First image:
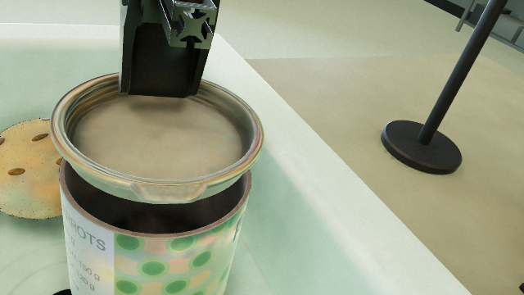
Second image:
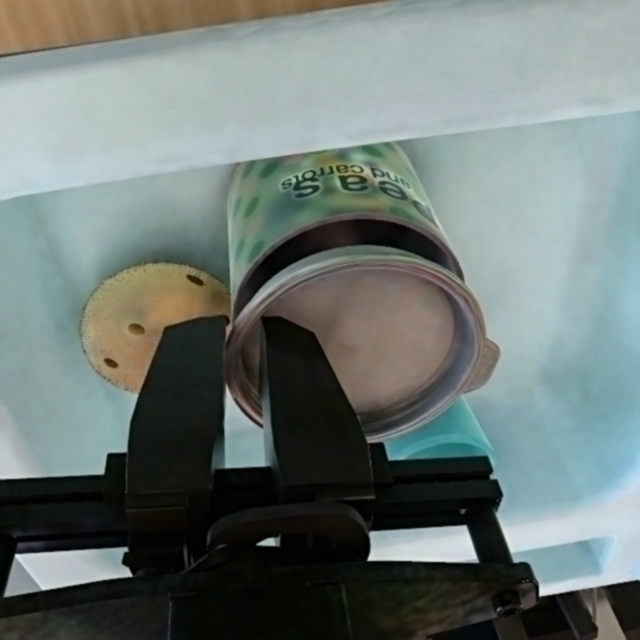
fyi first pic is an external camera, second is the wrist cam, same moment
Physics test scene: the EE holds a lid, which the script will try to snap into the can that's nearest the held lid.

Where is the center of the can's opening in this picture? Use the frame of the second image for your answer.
[350, 314]

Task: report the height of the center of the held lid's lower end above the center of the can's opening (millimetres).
10 mm

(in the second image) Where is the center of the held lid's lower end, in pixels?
[351, 339]

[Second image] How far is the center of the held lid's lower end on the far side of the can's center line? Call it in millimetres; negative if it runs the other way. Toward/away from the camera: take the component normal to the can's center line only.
0

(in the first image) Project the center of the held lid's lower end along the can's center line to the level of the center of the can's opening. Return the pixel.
[160, 164]

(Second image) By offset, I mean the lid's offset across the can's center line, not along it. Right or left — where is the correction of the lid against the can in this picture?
Right

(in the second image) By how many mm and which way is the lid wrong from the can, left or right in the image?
1 mm left

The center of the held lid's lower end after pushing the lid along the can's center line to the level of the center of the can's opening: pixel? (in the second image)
[345, 314]

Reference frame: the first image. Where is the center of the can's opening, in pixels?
[161, 166]

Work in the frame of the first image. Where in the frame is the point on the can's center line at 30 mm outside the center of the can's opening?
[168, 89]

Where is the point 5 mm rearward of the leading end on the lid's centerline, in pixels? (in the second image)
[354, 352]

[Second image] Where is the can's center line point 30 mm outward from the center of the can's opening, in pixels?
[370, 396]

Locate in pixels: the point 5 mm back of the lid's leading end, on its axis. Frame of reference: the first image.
[163, 128]

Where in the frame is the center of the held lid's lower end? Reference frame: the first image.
[162, 141]
